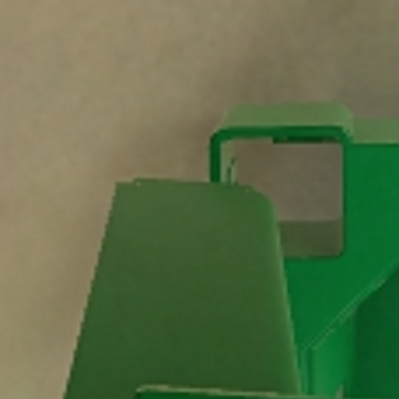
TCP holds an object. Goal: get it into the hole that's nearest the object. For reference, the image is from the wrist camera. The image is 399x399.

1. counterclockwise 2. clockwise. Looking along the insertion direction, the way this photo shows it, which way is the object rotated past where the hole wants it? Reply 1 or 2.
2
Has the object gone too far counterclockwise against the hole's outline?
No
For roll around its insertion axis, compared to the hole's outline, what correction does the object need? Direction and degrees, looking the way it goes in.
Counterclockwise 6°
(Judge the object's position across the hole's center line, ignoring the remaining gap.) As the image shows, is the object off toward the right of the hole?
No
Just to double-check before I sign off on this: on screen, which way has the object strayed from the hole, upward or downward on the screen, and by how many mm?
Downward, 3.6 mm
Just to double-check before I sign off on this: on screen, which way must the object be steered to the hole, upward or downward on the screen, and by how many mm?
Upward, 3.6 mm
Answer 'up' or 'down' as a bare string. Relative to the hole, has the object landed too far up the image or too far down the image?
down
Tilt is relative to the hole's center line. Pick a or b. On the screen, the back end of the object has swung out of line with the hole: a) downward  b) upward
a
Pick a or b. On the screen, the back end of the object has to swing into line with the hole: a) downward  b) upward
b
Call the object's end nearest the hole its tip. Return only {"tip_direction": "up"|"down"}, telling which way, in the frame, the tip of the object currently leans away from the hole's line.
{"tip_direction": "up"}
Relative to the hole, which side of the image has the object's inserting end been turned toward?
Left
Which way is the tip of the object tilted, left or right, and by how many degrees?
Left, 4 degrees
